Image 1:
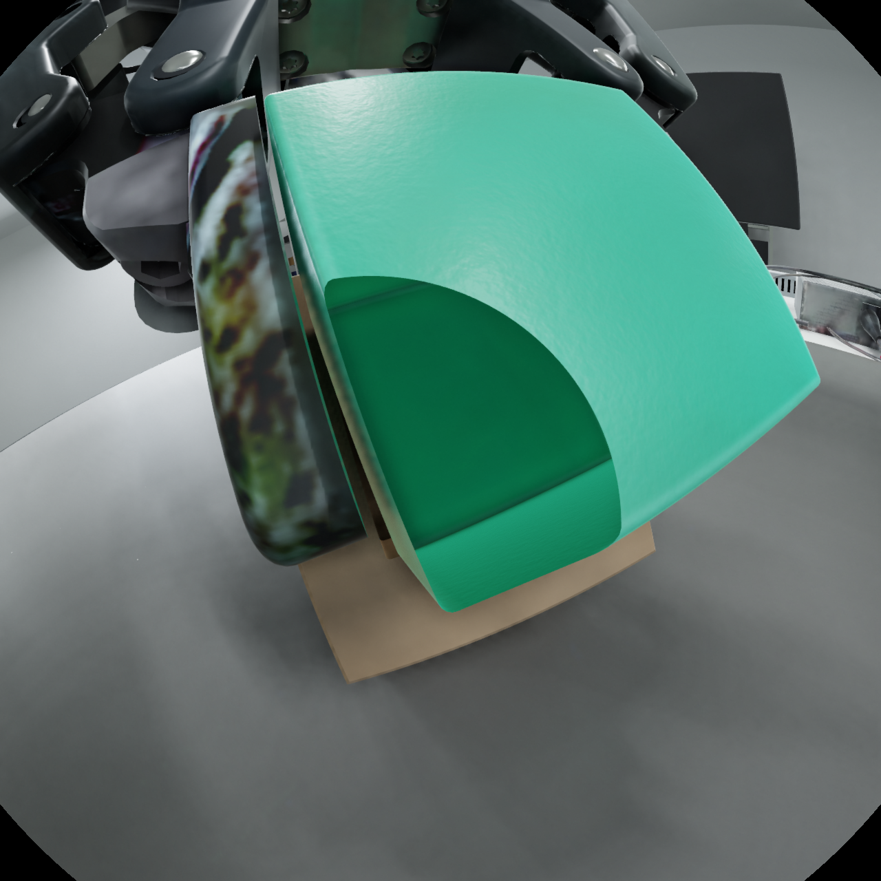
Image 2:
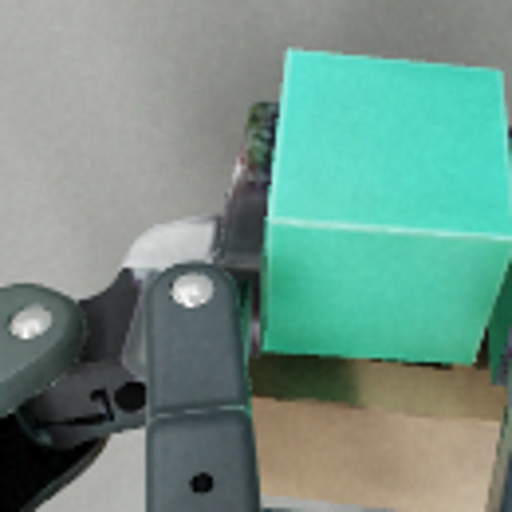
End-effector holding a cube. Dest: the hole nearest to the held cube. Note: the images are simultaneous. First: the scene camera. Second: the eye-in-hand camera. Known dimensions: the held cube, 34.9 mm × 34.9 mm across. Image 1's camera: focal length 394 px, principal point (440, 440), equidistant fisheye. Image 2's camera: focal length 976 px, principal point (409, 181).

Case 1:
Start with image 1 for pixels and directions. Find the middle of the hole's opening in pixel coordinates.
(466, 405)

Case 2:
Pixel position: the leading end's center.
(469, 385)

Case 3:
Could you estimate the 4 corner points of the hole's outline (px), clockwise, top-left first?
(317, 324), (528, 280), (596, 481), (387, 560)

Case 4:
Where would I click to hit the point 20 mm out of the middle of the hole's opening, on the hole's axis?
(519, 369)

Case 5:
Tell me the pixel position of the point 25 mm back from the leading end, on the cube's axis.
(541, 283)

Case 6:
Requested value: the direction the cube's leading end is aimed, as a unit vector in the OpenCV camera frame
[-0.17, 0.21, 0.96]

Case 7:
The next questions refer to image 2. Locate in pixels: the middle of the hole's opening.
(369, 279)

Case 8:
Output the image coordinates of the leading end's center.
(371, 272)

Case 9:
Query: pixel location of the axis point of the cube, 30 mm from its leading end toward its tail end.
(391, 159)

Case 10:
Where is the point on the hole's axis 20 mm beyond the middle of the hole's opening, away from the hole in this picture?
(382, 200)

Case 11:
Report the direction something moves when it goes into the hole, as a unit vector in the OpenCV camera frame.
[-0.14, 0.73, 0.67]

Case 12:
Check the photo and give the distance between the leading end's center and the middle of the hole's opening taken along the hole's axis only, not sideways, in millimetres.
4 mm

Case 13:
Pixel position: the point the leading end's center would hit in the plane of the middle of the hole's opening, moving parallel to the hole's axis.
(368, 288)

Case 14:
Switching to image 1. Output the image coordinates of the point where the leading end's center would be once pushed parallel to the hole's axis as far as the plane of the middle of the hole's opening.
(461, 391)

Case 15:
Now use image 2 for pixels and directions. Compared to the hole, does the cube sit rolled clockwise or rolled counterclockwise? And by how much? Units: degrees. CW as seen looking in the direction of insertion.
counterclockwise, 4 degrees

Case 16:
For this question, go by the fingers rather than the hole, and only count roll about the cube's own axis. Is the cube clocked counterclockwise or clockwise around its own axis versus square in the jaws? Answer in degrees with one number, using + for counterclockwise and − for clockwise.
2

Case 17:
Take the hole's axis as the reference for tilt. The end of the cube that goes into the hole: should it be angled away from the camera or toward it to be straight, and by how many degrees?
Toward the camera, 7°

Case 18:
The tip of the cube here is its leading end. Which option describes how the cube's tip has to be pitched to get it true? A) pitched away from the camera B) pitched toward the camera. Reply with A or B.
B

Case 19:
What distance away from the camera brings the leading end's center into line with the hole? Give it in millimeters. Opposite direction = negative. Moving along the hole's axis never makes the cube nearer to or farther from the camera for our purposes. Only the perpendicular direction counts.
2

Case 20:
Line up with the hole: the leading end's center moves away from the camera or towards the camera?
away
